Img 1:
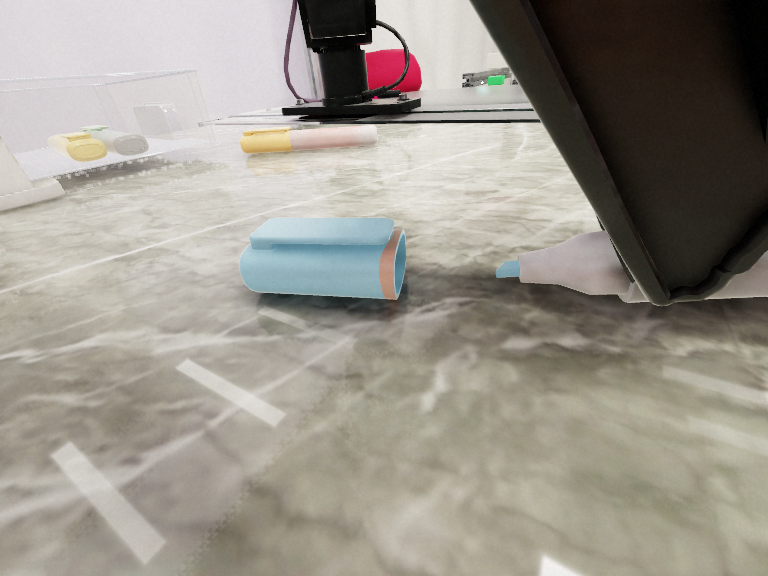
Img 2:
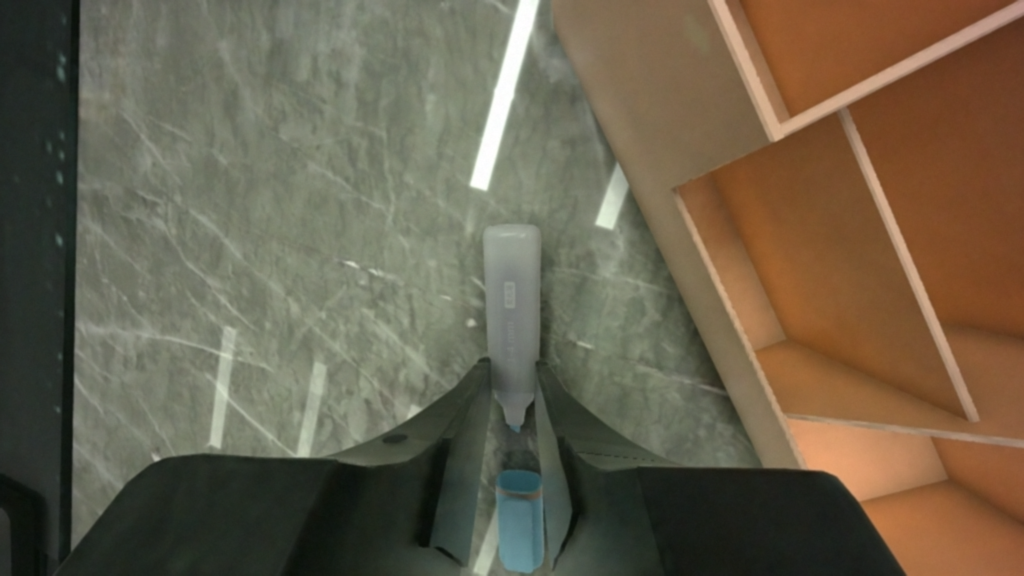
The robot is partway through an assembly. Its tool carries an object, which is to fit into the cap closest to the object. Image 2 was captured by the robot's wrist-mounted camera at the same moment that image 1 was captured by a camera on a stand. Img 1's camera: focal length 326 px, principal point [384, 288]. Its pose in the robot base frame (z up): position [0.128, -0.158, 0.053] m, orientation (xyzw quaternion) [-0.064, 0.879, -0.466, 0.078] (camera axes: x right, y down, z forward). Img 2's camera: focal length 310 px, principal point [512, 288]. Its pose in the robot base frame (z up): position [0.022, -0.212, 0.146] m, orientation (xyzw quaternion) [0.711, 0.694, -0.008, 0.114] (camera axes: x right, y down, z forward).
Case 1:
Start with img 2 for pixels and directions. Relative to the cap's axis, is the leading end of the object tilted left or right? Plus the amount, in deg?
1° left

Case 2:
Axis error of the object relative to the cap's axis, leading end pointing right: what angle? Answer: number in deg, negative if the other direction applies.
-1

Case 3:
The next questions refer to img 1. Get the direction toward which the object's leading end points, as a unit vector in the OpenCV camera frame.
[-0.95, 0.06, 0.32]

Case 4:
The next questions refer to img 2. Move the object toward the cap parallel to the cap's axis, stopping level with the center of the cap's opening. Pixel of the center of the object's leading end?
[518, 477]

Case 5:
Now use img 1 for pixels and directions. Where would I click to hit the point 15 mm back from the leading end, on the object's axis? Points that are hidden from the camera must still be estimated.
[557, 266]

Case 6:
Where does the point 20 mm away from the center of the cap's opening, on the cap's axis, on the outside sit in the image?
[474, 264]

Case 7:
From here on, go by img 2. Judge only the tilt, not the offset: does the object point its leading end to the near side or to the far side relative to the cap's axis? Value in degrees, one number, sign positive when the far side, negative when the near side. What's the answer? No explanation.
10

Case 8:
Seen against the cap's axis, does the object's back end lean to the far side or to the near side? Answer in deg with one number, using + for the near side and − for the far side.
10

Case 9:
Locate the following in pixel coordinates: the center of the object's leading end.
[516, 431]

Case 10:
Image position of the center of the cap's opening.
[519, 481]

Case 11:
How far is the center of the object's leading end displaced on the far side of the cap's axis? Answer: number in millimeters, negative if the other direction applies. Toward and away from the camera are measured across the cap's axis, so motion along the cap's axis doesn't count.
2.3

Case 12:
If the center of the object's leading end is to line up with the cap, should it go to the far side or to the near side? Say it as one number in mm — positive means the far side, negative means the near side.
-2.3

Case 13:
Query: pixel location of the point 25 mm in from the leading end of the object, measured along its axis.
[516, 388]

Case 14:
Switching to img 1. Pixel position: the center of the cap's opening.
[400, 262]

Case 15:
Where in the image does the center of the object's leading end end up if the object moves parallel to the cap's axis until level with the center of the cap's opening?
[401, 268]

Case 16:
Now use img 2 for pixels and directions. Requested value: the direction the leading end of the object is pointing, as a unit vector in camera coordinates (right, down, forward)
[0.02, 0.95, 0.31]

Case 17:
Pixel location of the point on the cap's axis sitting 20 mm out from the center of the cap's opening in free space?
[517, 444]

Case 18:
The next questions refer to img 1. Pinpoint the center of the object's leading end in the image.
[495, 271]

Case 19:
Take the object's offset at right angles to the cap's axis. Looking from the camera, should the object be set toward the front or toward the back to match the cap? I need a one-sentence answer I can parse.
It should be set toward the front.

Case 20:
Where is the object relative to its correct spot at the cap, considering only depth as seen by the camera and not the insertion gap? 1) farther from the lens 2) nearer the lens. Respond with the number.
1
